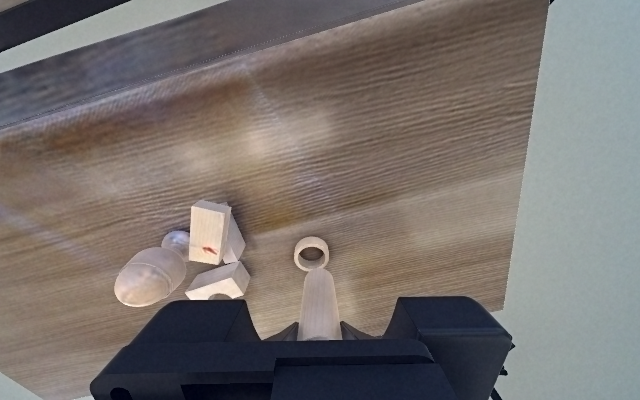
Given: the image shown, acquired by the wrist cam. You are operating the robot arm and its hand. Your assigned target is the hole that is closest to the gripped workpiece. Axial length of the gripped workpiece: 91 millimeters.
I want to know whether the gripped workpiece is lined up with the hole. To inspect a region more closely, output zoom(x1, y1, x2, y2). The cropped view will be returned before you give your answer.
zoom(200, 180, 420, 400)
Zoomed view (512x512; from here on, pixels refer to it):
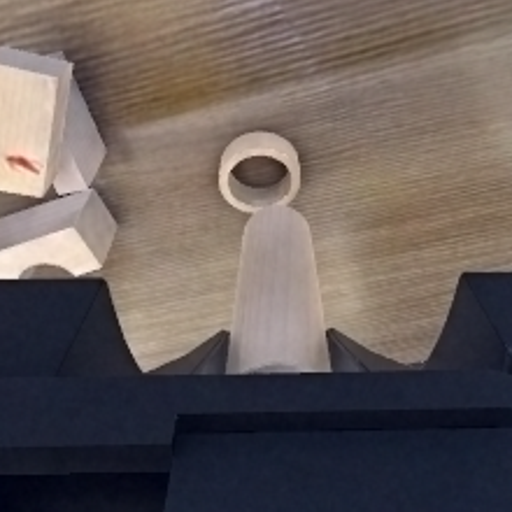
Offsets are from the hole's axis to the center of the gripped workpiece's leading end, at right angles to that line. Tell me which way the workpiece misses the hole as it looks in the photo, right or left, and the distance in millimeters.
Right, 7.6 millimeters
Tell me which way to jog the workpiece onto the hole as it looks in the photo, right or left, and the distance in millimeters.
Left, 7.6 millimeters
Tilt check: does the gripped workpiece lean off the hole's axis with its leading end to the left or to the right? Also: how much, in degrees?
1° right
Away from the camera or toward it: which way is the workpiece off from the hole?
away
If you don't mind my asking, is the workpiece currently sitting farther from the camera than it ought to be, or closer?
farther
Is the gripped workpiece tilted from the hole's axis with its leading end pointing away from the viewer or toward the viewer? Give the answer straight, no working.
away
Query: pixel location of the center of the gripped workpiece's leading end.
(277, 237)
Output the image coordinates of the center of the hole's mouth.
(259, 181)
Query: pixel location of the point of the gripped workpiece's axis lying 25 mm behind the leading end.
(277, 268)
